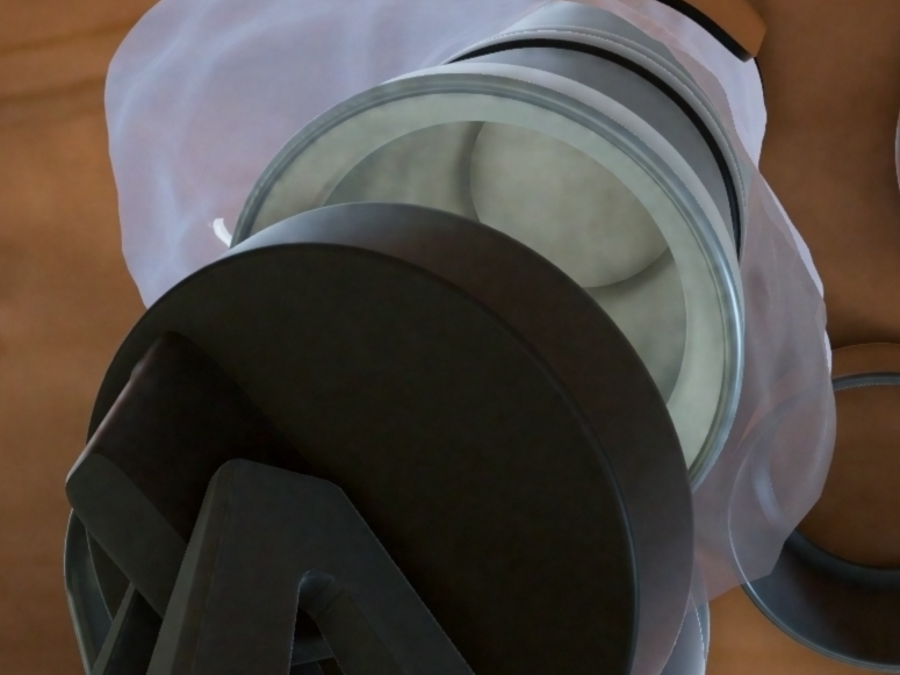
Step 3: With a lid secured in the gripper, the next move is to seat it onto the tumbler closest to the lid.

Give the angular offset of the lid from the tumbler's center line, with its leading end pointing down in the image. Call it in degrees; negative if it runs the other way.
6
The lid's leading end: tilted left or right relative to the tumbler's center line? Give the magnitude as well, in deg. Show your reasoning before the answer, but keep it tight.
Leading end at (398, 497)
10 mm back along its center line: (361, 527)
If it were straight, that would be at (372, 538)
The difference has a component of 11.4 px left
At about 8.18 px/mm, that's 11.4 / 8.18 = 1.4 mm
Its rear end leans asin(1.4 / 10) = 8° that way, so its leading end points right
Final answer: Right, 8 deg
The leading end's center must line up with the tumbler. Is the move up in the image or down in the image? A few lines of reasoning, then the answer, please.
Leading end at (398, 497), tumbler at (467, 341)
Gap along the axis ≈ 13.3 mm
Pushed straight on, it lands at (428, 449)
Its miss has a component of 112.2 px down in the image
Scale that way ≈ 6.96 px/mm
Offset = 112.2 / 6.96 = 16.1 mm
Final answer: Up
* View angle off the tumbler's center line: 27 deg
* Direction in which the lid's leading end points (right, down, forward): [0.40, -0.16, 0.90]
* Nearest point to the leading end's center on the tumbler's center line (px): (438, 382)
